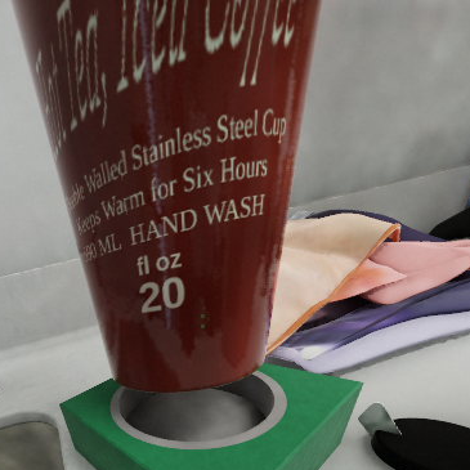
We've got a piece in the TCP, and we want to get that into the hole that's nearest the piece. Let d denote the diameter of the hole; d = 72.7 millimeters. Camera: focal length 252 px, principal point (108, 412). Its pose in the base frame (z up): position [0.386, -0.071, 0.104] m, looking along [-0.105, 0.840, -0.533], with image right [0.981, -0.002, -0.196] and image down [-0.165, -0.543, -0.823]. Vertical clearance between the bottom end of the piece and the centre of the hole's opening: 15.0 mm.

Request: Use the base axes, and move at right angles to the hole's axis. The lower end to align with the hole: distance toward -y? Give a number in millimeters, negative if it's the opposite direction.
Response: 3.9
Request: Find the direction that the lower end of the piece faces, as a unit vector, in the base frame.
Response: [0.00, -0.10, -0.99]
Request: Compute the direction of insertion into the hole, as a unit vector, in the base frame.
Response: [0.00, 0.00, -1.00]
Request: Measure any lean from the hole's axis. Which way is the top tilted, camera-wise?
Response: Away from the camera.
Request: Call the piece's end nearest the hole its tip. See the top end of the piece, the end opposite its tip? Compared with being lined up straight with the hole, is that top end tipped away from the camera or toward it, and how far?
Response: Away from the camera, 5.8 degrees.
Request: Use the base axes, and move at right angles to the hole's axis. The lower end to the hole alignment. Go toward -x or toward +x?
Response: +x
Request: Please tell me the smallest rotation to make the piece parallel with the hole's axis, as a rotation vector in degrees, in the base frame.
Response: [6, 0, 0]
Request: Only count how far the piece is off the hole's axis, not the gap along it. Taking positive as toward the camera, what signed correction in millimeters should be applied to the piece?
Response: +3.3 mm
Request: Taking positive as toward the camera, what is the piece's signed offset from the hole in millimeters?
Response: -3.3 mm
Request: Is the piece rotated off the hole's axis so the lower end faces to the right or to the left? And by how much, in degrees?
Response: right, 1.3°
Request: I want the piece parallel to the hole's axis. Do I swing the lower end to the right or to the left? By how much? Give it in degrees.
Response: left, 1.3°
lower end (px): (181, 364)
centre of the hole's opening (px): (189, 394)
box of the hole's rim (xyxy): [118, 363, 274, 441]
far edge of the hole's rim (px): (187, 364)
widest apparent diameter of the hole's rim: 156 px
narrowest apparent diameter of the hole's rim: 78 px
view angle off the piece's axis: 71.6°
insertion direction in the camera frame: [0.20, 0.82, 0.53]
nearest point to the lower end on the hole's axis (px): (188, 367)
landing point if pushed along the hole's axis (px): (182, 391)
